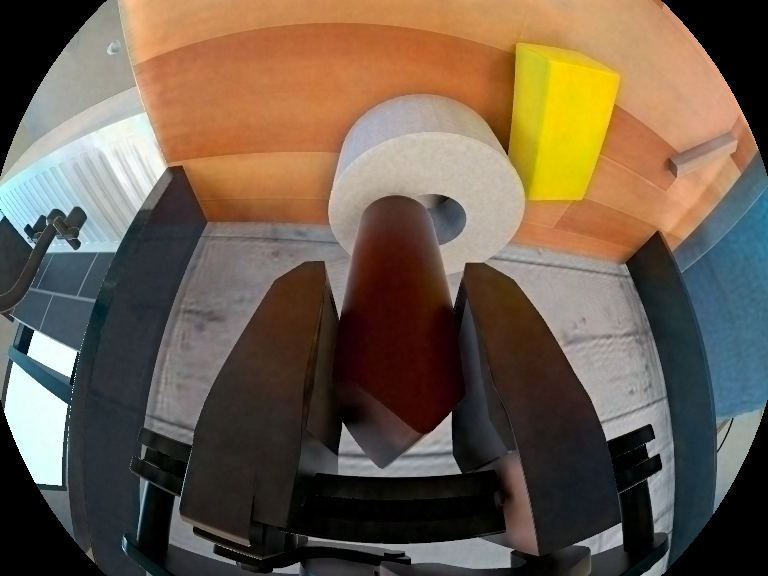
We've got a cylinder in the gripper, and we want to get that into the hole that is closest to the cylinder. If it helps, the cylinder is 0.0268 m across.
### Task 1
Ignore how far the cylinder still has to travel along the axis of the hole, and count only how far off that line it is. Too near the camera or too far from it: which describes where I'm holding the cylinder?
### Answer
Too near the camera.

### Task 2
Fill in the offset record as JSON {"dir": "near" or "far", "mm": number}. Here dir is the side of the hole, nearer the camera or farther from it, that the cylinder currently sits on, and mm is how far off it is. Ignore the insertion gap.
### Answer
{"dir": "near", "mm": 5.1}

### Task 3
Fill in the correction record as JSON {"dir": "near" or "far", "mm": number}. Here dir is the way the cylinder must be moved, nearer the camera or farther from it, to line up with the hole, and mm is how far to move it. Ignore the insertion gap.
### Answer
{"dir": "far", "mm": 5.1}

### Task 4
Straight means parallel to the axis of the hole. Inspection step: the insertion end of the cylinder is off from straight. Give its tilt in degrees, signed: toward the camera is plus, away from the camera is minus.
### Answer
-17°

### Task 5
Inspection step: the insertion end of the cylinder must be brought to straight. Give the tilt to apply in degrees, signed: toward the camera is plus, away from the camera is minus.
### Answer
17°

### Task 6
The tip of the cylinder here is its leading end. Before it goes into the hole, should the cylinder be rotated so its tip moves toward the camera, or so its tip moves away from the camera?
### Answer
It should be rotated so its tip moves toward the camera.

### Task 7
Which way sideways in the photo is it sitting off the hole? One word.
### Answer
left

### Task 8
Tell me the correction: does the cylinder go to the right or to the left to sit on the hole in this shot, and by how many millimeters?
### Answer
To the right, 12.5 millimeters
